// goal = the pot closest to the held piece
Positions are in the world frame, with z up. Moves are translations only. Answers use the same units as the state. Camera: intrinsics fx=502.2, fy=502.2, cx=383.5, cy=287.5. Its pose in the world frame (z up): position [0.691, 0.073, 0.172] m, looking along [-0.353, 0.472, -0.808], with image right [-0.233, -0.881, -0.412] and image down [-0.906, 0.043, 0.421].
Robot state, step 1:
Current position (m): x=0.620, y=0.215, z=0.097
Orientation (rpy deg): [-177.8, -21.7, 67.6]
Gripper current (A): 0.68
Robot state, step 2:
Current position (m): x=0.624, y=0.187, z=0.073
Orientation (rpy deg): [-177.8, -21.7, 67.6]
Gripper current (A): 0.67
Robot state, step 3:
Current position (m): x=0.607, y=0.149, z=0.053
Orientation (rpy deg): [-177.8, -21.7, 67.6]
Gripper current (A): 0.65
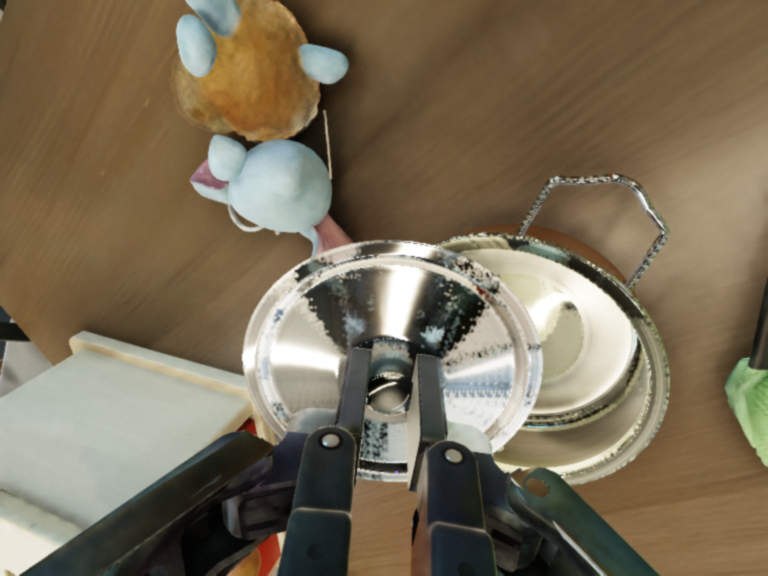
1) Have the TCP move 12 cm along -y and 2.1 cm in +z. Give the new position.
x=0.607, y=0.029, z=0.074
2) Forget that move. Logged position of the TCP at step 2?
x=0.624, y=0.187, z=0.073
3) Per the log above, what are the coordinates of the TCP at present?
x=0.607, y=0.149, z=0.053
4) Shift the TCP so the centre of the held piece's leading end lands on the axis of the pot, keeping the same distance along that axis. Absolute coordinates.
x=0.597, y=0.117, z=0.053
